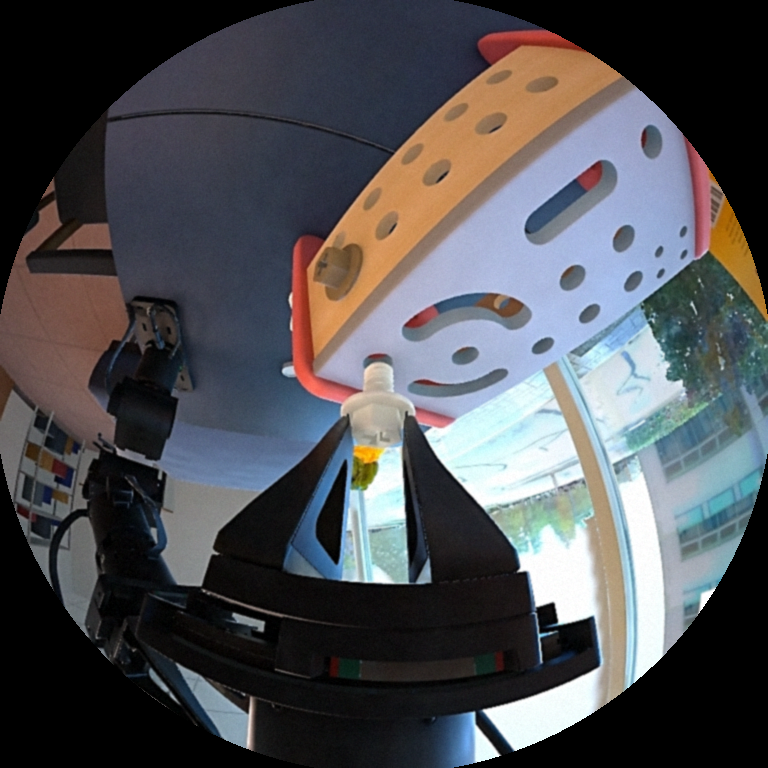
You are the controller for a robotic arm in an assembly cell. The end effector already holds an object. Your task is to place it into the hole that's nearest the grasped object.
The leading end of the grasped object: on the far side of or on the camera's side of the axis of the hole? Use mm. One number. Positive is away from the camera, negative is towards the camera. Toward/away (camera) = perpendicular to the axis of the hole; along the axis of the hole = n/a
0
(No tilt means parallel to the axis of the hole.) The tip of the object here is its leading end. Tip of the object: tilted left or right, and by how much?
Right by 6°
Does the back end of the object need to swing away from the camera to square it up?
Yes
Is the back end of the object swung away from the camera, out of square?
No
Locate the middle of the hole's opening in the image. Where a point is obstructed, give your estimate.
[377, 363]
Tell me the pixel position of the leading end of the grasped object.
[379, 368]
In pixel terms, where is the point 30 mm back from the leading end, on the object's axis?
[378, 421]
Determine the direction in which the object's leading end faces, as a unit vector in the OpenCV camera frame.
[0.01, -0.79, 0.61]
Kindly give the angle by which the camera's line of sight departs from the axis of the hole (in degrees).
53 deg
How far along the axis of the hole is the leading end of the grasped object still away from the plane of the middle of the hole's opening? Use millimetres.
4 mm
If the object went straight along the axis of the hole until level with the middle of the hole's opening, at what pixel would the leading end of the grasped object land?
[378, 362]
